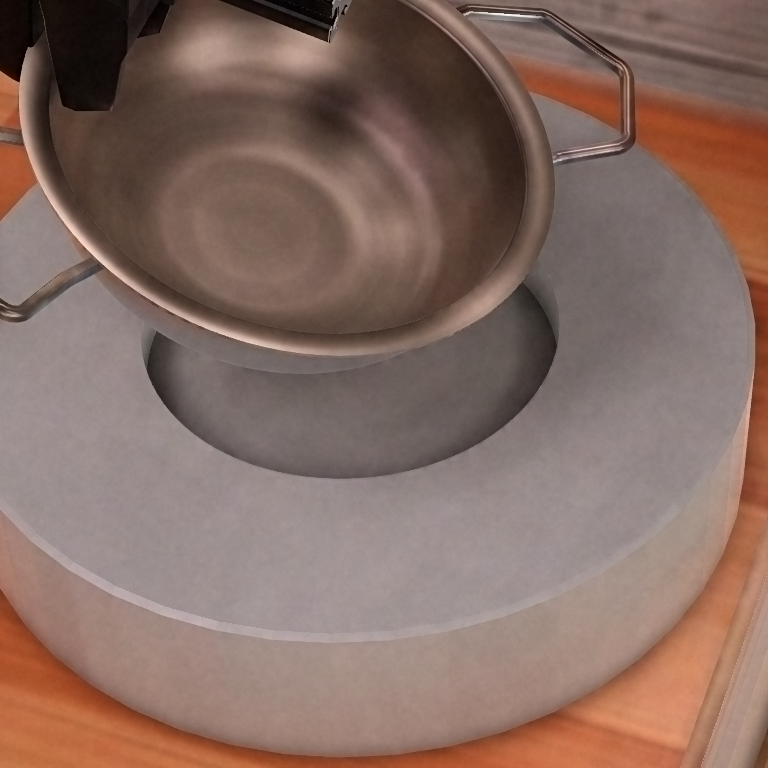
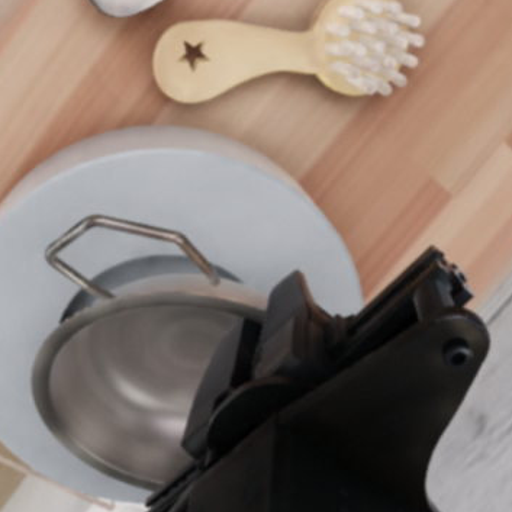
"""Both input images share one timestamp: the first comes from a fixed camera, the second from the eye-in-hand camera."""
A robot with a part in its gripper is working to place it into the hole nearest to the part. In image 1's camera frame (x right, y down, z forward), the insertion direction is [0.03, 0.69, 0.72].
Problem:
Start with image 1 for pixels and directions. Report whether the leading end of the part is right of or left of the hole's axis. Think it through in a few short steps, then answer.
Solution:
Leading end at [255, 235], hole at [349, 321]
Gap along the axis ≈ 17.1 mm
Pushed straight in, it lands at [262, 302]
Its miss has a component of 85.7 px left
Scale that way ≈ 5.38 px/mm
Offset = 85.7 / 5.38 = 15.9 mm
So: Left

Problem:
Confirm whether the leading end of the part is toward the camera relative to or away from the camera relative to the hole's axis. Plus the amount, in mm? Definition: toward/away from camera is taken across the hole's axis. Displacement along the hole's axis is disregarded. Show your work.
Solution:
Image 1: leading end at [255, 235], hole at [349, 321]
Image 2: leading end at [197, 343], hole at [164, 354]
Let g be the gap along the axis, d the offset away from image 1's camera, and s the offset to the right in image 1
s ≈ -15.9 mm
In image 1 it looks 16.7 mm out along the axis: 0.71 g + 0.7 d + 0.02 s = 16.7
In image 2 it looks 11.1 mm across the axis (right is positive): 0.96 d - 0.29 s = 11.1
Solving: g = 17.3 mm, d = 6.8 mm
So: Away, 6.8 mm

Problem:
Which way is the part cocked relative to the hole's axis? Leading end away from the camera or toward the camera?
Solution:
Away

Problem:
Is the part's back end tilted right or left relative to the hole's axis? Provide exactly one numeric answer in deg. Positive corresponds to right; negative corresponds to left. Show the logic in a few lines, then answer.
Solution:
Leading end at [255, 235]
20 mm back along its center line: [280, 165]
If it were straight, that would be at [247, 152]
The difference has a component of 32.1 px right
At about 5.68 px/mm, that's 32.1 / 5.68 = 5.7 mm
Its back end leans asin(5.7 / 20) = 17° that way, so its leading end points left
So: 17

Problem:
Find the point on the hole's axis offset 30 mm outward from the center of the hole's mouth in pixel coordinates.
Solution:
[342, 201]

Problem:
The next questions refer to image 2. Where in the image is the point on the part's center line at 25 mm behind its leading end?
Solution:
[190, 402]

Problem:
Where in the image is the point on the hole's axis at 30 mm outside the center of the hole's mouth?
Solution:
[172, 404]

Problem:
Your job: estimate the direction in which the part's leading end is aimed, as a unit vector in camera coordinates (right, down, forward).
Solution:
[-0.02, -0.58, 0.81]

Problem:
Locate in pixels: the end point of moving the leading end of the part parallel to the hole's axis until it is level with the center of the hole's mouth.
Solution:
[191, 318]

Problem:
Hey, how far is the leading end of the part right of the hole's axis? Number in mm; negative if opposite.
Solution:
11.7

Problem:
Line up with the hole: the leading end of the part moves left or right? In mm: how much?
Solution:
Left, 11.7 mm
